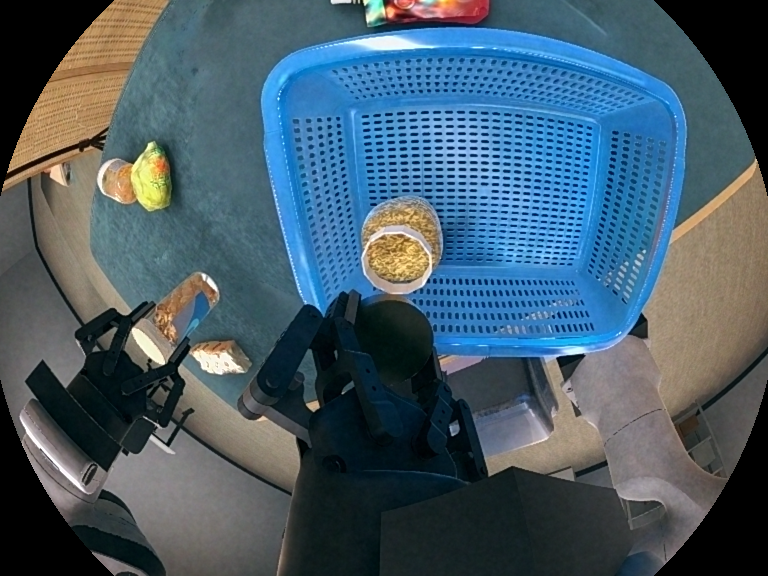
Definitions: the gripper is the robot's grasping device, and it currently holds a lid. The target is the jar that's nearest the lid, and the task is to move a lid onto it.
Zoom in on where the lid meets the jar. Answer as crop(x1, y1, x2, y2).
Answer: crop(270, 160, 530, 420)
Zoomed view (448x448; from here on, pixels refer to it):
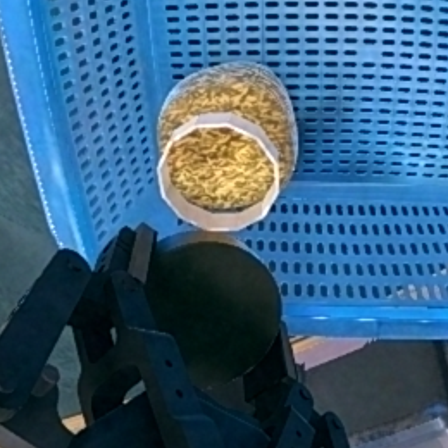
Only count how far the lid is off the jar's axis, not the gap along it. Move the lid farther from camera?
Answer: No
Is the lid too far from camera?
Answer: Yes
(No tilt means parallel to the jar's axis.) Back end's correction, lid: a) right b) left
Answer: b
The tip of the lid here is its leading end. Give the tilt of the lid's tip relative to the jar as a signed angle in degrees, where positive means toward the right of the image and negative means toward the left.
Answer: -16°
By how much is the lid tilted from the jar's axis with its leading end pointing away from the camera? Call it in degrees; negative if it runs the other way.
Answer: 22
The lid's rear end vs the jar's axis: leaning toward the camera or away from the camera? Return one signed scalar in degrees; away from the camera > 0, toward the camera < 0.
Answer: -22
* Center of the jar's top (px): (217, 180)
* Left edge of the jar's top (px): (157, 165)
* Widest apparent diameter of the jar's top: 121 px
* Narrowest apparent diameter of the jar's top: 106 px
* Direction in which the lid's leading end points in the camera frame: [-0.18, -0.26, 0.95]
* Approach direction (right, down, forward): [0.16, -0.54, 0.83]
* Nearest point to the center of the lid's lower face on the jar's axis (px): (200, 244)
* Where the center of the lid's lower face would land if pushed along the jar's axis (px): (211, 234)
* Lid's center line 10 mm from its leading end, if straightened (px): (190, 320)
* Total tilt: 27°
